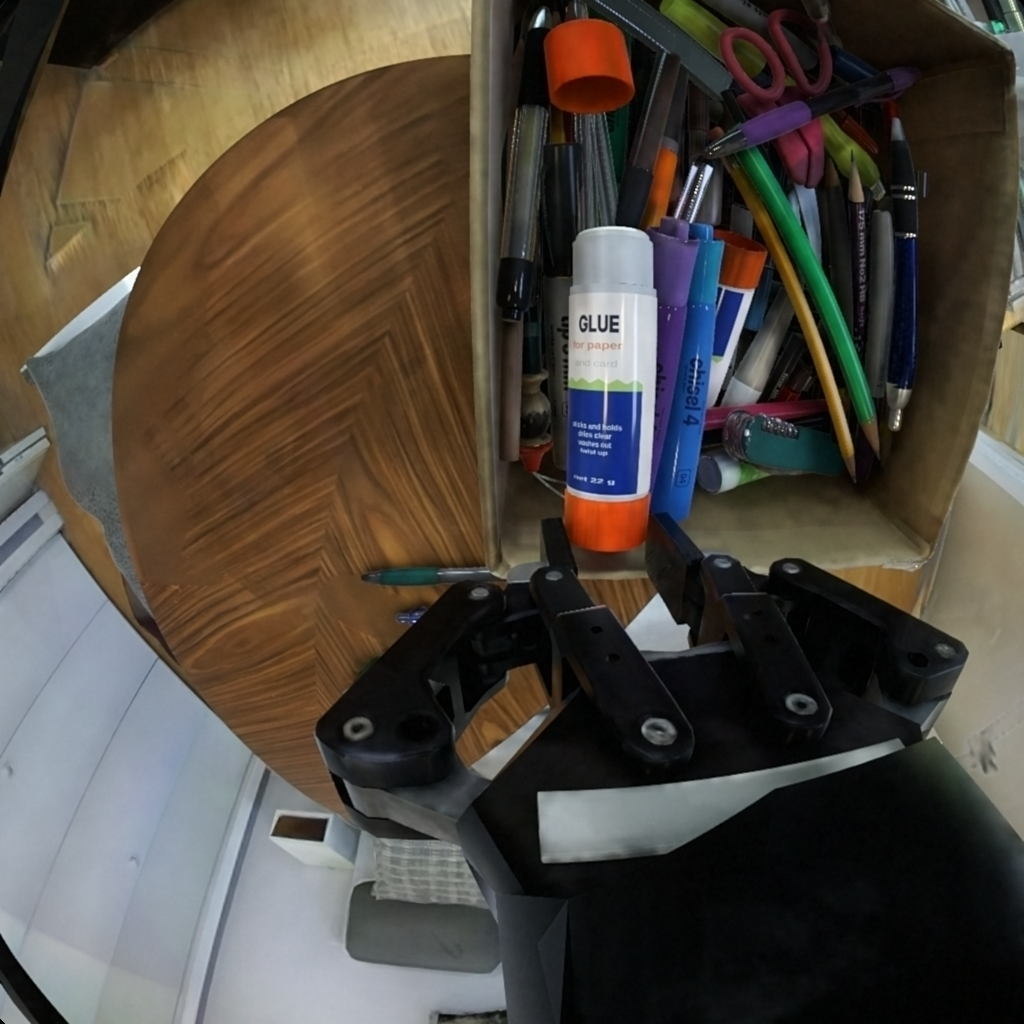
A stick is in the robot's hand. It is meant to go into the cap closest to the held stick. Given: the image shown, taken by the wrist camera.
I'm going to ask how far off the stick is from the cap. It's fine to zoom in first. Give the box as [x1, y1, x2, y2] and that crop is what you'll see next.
[260, 0, 800, 540]
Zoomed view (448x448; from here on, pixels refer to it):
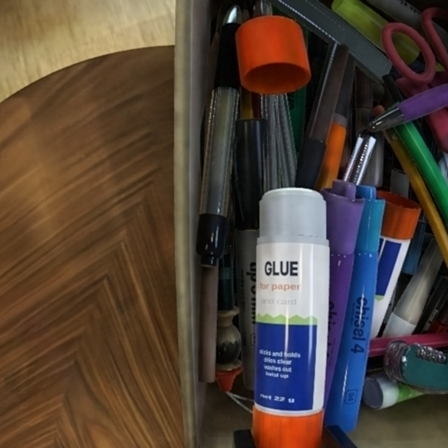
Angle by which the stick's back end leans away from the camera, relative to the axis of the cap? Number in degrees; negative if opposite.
1
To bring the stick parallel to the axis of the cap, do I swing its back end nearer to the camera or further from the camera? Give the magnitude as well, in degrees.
Nearer, 1°
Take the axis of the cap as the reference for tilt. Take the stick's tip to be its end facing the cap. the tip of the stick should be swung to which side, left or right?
left
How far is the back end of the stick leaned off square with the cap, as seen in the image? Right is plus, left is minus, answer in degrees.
-4°
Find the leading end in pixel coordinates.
(292, 195)
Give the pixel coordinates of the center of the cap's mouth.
(275, 79)
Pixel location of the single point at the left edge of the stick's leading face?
(262, 195)
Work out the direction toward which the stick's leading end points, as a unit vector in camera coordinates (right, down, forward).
[-0.02, -0.96, -0.28]
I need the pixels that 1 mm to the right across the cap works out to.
2.6
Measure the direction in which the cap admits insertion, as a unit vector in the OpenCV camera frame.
[-0.08, -0.96, -0.26]
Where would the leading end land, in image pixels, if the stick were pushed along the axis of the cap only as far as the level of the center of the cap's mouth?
(276, 79)
